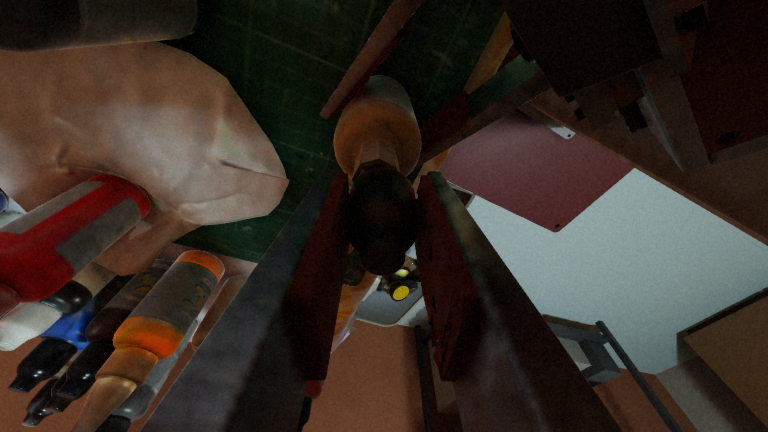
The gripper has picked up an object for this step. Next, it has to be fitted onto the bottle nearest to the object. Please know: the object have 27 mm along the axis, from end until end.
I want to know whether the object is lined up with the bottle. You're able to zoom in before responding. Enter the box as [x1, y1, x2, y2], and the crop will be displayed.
[260, 110, 470, 320]
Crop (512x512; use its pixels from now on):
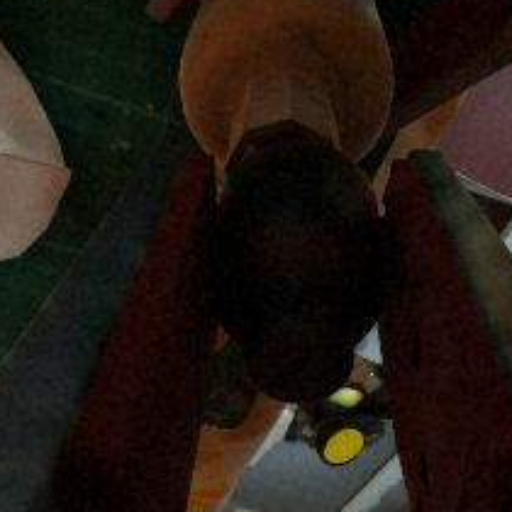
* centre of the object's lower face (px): [297, 212]
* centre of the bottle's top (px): [284, 173]
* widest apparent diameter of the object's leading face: 159 px
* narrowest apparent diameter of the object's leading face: 138 px
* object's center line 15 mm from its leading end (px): [297, 285]
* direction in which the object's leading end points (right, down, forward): [0.00, -0.56, 0.83]
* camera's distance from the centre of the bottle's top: 8.1 cm
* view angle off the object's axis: 29.6°
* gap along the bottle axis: 5 mm
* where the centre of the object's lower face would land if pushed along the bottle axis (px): [297, 192]
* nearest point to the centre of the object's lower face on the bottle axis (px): [284, 194]
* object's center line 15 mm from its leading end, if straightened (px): [297, 291]

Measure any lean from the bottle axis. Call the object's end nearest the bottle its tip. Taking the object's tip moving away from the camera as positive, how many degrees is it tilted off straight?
3.3°

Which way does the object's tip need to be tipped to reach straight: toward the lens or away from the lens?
Toward the lens, by 3.3°.

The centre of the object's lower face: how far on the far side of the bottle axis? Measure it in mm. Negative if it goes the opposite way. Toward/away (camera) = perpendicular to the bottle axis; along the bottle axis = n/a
+3

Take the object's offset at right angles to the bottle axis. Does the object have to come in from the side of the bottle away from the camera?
Yes
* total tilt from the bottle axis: 3.3°
